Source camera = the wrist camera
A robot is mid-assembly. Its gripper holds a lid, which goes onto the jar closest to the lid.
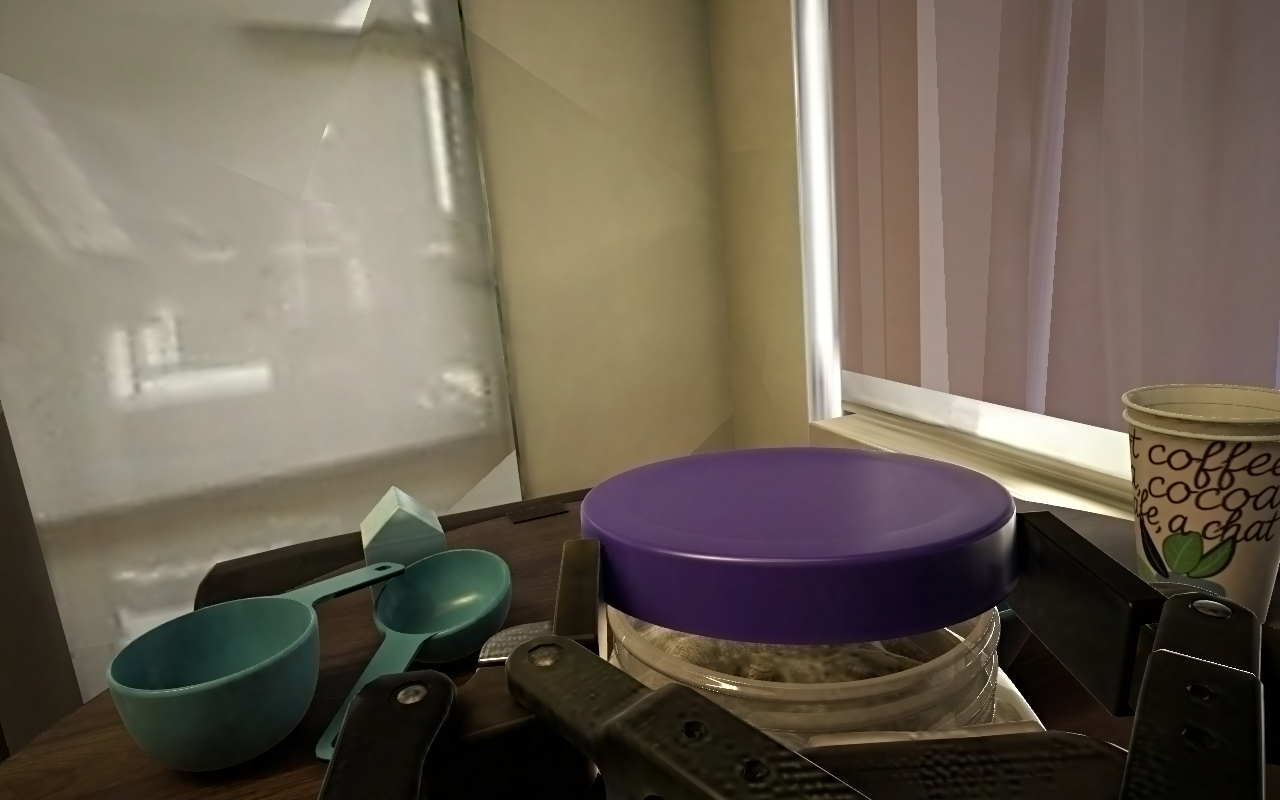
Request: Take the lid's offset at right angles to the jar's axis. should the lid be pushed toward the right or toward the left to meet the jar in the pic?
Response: toward the right
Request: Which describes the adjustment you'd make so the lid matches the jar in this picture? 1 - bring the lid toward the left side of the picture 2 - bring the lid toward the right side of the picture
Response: 2
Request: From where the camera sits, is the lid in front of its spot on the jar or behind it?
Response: in front
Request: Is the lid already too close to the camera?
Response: Yes
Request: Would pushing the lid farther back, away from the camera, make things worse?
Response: No
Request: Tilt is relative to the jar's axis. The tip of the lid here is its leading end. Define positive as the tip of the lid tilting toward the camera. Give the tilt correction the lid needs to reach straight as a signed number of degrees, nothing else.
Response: -4
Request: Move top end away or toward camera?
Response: toward
